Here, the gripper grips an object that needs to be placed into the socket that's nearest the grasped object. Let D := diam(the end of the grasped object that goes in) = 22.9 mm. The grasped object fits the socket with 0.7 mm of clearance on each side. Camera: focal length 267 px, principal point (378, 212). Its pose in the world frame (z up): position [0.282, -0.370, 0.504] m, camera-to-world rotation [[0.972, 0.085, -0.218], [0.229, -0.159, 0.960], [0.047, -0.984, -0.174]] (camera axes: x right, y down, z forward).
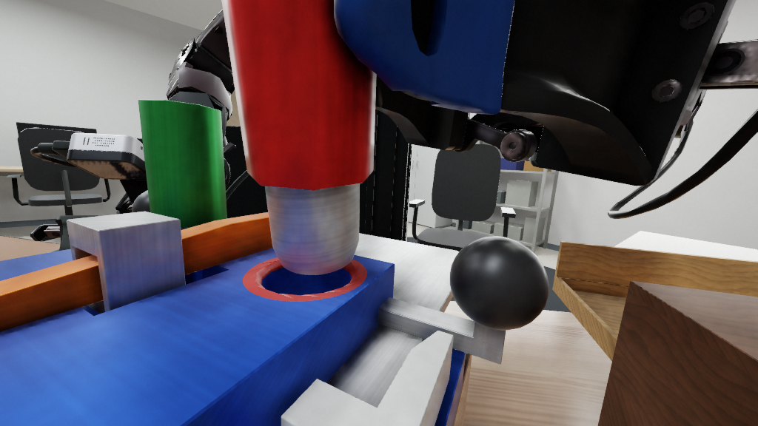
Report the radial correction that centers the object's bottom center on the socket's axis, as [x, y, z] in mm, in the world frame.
[-2.2, -1.4, 0.0]
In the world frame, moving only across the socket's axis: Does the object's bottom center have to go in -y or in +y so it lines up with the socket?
-y
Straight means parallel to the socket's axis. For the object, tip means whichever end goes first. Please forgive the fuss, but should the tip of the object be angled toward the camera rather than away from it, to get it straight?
Yes
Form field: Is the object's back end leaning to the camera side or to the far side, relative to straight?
The back end leans 12° to the camera side.
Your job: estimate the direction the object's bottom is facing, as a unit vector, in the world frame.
[-0.04, 0.21, -0.98]
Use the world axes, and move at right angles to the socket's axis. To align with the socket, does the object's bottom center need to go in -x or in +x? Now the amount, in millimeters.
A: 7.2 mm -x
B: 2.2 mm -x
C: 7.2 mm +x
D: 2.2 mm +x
B
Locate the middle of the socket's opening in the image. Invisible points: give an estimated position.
(308, 272)
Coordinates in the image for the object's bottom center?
(318, 254)
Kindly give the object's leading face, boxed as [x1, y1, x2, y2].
[278, 237, 355, 276]
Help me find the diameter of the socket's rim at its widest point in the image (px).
96
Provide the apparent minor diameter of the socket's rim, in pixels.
36
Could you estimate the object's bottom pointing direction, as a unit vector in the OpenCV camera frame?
[-0.04, 0.92, 0.38]
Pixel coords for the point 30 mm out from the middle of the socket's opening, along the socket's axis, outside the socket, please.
(308, 163)
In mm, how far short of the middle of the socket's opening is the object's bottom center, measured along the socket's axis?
5.0 mm
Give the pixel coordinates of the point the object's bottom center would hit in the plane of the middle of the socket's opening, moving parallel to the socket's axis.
(317, 271)
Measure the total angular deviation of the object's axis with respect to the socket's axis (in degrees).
12
